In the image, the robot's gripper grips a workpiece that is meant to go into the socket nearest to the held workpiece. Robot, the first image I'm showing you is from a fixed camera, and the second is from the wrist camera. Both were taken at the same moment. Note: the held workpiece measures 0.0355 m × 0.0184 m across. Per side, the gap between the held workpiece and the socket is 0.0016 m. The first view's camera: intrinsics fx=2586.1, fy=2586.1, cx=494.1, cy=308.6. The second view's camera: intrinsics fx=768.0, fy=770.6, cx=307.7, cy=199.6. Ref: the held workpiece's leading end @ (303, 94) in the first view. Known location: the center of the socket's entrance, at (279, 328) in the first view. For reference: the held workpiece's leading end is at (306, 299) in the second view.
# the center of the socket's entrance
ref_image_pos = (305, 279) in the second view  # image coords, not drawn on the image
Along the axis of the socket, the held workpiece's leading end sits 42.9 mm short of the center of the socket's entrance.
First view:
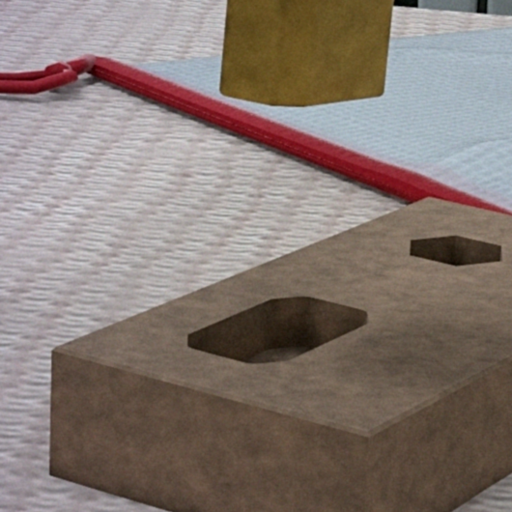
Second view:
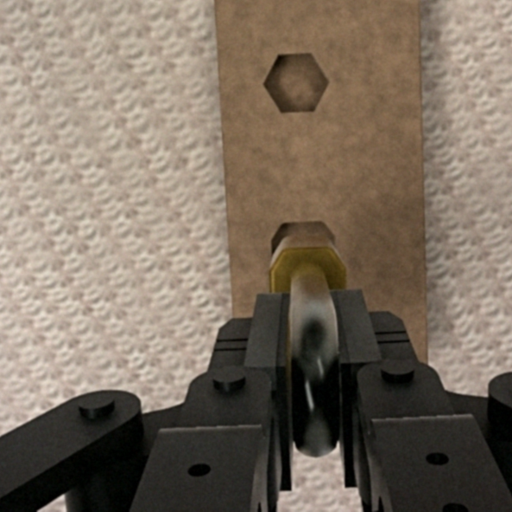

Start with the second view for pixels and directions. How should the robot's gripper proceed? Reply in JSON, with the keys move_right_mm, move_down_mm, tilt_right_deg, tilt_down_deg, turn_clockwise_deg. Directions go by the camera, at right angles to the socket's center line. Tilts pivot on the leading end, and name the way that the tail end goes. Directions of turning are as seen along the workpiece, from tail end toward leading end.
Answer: {"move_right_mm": 0.6, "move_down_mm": 4.6, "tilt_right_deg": 1, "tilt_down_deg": 5, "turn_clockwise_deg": -1}
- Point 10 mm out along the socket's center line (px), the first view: (282, 276)
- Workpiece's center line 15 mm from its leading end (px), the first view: (311, 10)
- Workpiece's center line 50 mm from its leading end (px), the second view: (310, 339)
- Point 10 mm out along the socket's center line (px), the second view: (305, 286)
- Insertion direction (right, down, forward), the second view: [-0.03, -0.14, 0.99]
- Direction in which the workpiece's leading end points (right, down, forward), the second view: [-0.02, -0.04, 1.00]
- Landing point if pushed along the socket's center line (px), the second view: (303, 265)
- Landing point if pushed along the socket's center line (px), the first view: (291, 322)
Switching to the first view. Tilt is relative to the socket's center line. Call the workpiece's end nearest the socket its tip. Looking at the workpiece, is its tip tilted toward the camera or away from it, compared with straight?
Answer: toward
